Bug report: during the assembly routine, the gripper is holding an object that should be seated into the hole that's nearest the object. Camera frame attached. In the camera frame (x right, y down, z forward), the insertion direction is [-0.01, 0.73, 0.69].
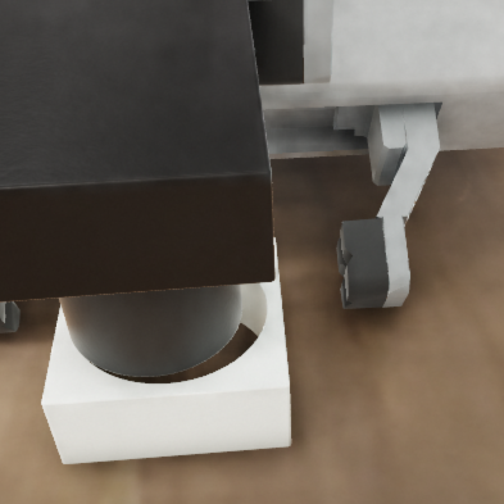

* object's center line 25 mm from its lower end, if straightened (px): x=139, y=217
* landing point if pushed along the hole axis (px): x=157, y=318
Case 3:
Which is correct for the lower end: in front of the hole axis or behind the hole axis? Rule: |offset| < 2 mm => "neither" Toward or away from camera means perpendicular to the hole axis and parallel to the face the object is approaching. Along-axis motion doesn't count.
neither
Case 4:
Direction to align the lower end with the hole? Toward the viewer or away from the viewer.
away
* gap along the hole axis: 1 mm
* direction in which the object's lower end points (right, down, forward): [-0.02, 0.71, 0.70]
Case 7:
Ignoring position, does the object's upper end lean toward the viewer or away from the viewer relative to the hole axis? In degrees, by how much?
1.1 degrees toward
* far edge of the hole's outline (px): x=160, y=251
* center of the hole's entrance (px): x=170, y=310
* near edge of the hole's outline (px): x=183, y=381
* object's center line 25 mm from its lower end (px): x=139, y=219
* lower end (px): x=156, y=313
